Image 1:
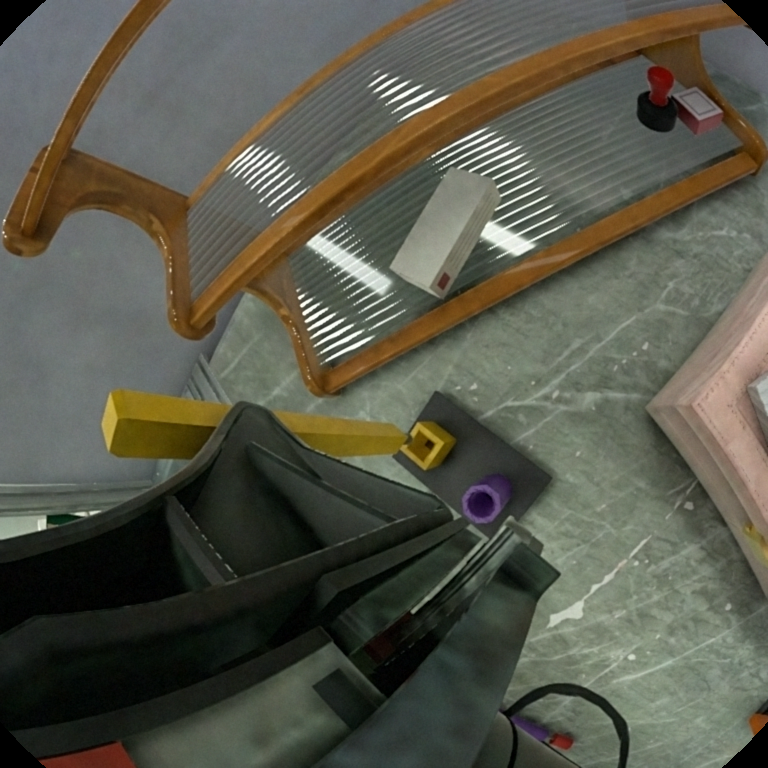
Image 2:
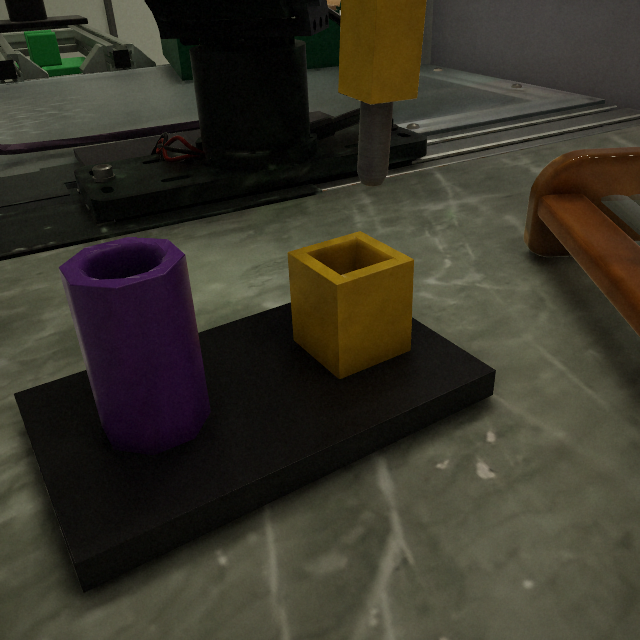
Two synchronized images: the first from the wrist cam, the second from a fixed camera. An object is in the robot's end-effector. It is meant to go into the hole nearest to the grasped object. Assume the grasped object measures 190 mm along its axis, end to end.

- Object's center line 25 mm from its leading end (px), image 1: x=392, y=438
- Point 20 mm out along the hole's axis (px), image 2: x=348, y=186
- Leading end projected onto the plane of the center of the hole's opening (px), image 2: x=371, y=258
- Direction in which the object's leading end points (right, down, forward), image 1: [0.49, 0.14, 0.86]
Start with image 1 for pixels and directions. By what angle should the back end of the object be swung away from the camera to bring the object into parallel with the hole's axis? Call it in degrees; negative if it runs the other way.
1
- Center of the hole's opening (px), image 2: x=349, y=255
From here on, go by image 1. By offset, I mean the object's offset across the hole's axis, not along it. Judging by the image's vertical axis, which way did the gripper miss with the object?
Up
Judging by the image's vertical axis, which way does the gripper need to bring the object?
Down
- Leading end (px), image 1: x=409, y=439
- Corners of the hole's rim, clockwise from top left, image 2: x=308, y=253, x=356, y=238, x=391, y=257, x=341, y=273
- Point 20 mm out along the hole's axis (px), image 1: x=409, y=448
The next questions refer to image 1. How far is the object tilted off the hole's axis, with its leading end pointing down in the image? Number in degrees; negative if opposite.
4
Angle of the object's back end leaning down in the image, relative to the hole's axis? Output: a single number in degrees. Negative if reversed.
-4
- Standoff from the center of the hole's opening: 21.7 mm
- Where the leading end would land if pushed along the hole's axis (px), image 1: x=421, y=437
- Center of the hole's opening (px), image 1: x=421, y=446
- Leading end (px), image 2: x=371, y=183
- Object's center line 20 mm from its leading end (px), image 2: x=376, y=104
